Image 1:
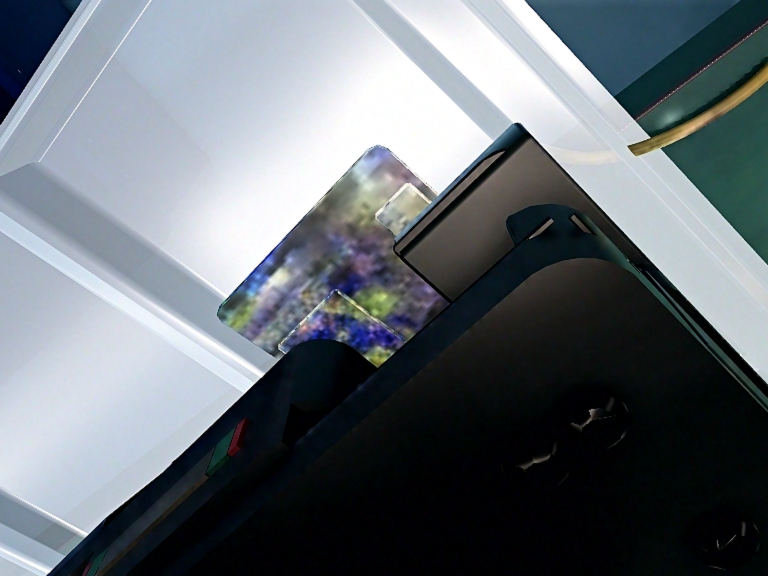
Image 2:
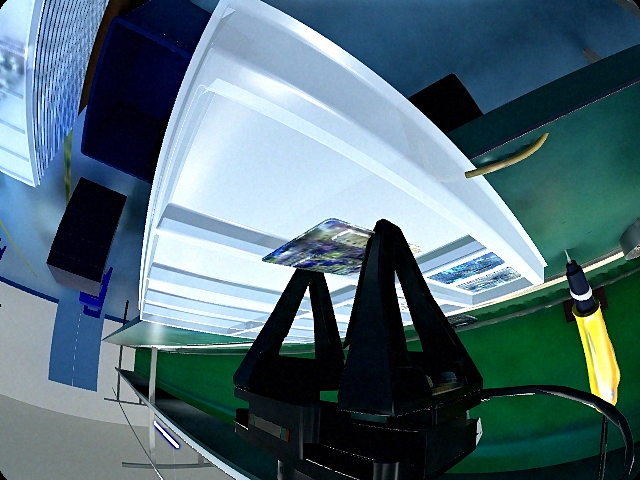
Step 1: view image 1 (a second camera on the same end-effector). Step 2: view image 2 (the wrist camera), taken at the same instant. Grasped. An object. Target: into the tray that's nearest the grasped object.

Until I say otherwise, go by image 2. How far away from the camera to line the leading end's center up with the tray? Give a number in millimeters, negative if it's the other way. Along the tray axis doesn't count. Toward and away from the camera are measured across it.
-8

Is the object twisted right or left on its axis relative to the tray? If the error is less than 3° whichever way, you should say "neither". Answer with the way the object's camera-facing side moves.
neither

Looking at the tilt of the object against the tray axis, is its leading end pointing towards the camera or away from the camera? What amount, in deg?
Towards, 5°

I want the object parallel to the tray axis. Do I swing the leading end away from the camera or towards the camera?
Away
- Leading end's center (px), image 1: (395,312)
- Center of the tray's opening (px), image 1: (395,276)
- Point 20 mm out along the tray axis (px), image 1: (400,315)
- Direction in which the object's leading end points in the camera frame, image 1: [-0.06, -0.51, 0.86]
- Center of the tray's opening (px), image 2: (343,239)
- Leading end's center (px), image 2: (343,254)
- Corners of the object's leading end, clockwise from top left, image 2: (259,259), (330,216), (425,248), (350,275)
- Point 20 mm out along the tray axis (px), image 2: (345,278)
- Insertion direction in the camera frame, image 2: [-0.02, -0.89, 0.46]
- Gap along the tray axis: 4 mm
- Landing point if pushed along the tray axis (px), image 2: (343,246)
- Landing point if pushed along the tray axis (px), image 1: (394,304)

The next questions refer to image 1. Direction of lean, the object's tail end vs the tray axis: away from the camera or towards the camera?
Away

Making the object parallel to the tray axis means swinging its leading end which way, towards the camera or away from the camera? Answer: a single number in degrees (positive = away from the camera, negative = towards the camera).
5
